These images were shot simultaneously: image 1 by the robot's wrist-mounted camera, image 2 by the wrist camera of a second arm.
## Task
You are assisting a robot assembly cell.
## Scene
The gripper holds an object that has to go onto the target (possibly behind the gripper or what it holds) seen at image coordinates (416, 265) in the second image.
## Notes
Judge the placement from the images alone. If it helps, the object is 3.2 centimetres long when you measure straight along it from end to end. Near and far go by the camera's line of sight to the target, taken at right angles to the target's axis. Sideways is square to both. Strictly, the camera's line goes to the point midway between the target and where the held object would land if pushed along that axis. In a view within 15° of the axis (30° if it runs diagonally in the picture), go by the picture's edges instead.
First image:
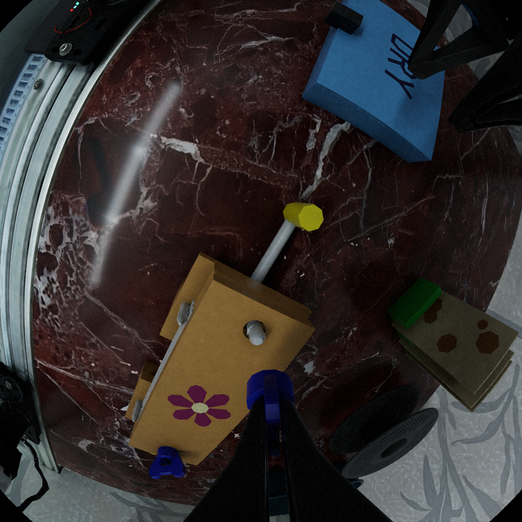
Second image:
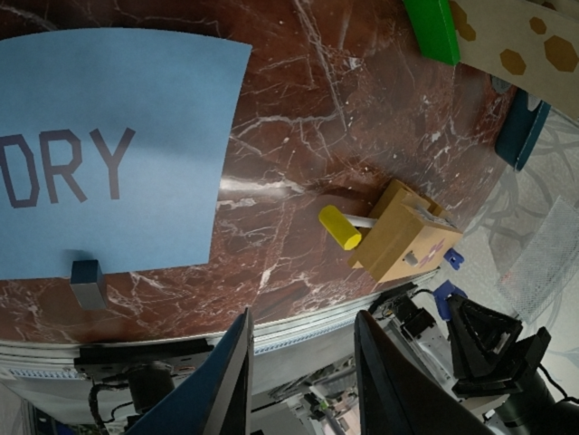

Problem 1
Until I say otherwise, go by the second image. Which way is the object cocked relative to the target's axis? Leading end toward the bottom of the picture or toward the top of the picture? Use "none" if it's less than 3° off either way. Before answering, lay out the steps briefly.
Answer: Leading end at (439, 286)
10 mm back along its center line: (445, 294)
If it were straight, that would be at (446, 293)
The difference has a component of 0.9 px toward the bottom of the picture
At about 1.05 px/mm, that's 0.9 / 1.05 = 0.9 mm
Its rear end leans asin(0.9 / 10) = 5° that way, so its leading end points toward the top of the picture
Answer: up
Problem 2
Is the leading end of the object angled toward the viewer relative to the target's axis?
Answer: yes
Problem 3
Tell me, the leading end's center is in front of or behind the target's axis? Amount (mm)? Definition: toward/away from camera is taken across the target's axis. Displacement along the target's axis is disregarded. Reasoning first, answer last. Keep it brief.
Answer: The second image: leading end at (439, 286), target at (416, 265)
The first image: leading end at (269, 384), target at (258, 341)
Let g be the gap along the axis, d the offset away from the second image's camera, and s the offset downward in the second image
s ≈ -2.9 mm
In the second image it looks 31.9 mm out along the axis: 0.97 g + 0.22 d = 31.9
In the first image it looks -0.9 mm across the axis (right is positive): -0.88 d - 0.48 s = -0.9
Solving: g = 32.3 mm, d = 2.6 mm
Answer: behind, 2.6 mm
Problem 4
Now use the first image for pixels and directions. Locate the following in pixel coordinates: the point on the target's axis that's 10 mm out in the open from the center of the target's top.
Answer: (261, 351)
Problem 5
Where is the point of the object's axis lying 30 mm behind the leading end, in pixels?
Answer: (273, 436)
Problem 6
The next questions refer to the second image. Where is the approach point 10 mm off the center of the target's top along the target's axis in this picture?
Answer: (422, 272)
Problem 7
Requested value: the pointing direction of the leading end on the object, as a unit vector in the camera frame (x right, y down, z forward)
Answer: [-0.46, -0.71, 0.53]
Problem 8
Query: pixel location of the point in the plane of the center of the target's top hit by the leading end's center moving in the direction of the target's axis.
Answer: (418, 263)
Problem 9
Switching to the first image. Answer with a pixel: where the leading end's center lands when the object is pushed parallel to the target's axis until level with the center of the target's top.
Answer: (258, 346)
